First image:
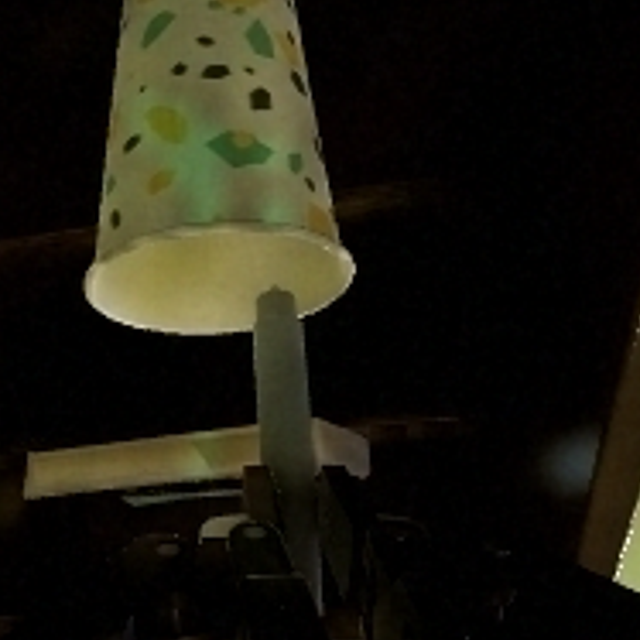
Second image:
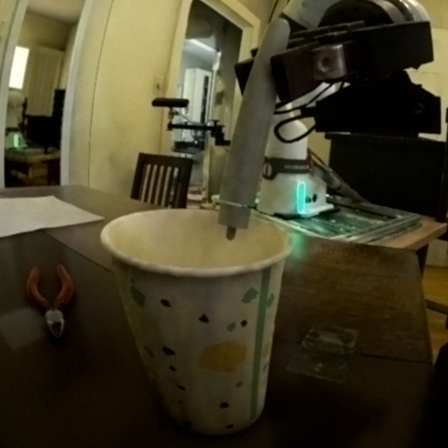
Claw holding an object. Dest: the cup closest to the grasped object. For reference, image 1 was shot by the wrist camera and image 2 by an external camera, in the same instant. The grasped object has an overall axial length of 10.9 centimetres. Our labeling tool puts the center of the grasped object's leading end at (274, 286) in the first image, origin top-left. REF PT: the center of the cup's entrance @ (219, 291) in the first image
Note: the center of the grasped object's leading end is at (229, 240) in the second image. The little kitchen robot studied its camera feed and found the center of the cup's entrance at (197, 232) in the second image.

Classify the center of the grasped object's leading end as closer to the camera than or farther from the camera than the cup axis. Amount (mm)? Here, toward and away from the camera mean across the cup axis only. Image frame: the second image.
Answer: 11 mm closer
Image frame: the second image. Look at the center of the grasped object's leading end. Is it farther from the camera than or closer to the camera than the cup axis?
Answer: closer
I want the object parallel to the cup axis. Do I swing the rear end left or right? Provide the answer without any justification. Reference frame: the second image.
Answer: left
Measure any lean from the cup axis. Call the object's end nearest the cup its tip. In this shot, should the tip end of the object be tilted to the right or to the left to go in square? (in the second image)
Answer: It should be tilted to the right.
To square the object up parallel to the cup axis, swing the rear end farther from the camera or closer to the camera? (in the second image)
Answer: closer
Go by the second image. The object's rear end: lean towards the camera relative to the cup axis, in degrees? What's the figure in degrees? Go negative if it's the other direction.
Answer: -11.3
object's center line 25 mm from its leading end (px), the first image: (279, 351)
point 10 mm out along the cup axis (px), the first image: (221, 319)
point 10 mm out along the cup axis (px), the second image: (197, 211)
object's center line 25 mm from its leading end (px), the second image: (240, 183)
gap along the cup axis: 0 mm
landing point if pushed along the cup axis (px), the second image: (229, 240)
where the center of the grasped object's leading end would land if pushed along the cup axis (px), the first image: (274, 285)
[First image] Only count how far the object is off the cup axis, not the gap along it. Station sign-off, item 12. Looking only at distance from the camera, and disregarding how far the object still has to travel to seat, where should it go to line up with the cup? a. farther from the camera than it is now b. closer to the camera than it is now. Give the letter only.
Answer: a
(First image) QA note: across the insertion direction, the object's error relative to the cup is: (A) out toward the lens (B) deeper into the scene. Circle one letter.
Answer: A
